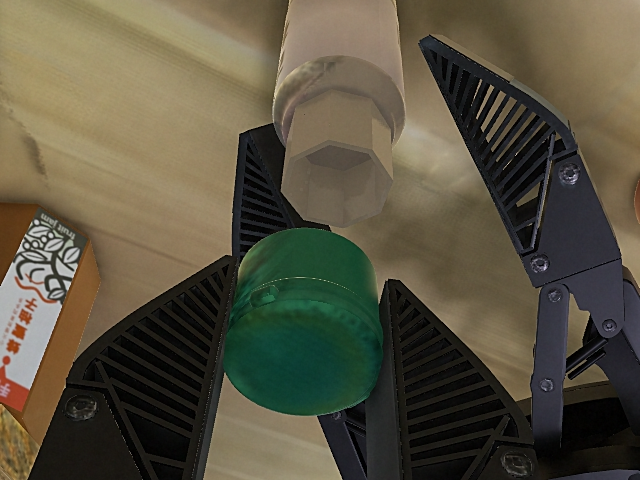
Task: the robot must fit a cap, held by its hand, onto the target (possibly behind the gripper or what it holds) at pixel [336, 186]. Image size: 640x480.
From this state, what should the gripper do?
Swing the cap's back end 6 deg further from the camera, pivoting on its leading end. Shift the cap 5.8 mm to the right and 12.0 mm nearer to the camera. Then push it straight on.
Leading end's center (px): (307, 284)
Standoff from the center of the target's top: 22.4 mm
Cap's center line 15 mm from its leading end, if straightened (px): (303, 333)
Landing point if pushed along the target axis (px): (311, 221)
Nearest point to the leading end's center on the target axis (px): (334, 248)
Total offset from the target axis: 13.3 mm
